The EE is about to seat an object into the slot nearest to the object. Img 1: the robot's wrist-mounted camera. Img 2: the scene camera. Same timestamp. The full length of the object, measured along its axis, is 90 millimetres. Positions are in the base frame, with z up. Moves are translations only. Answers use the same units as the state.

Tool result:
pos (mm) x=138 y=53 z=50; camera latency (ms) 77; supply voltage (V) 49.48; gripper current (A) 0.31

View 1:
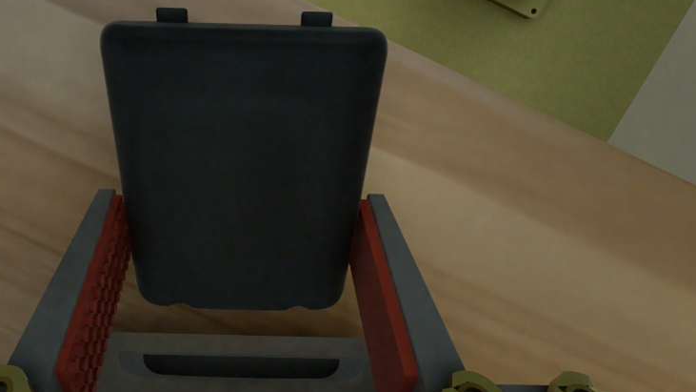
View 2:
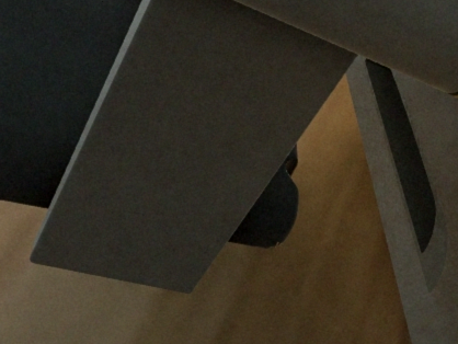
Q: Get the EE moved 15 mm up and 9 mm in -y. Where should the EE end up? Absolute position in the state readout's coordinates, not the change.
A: x=138 y=44 z=65
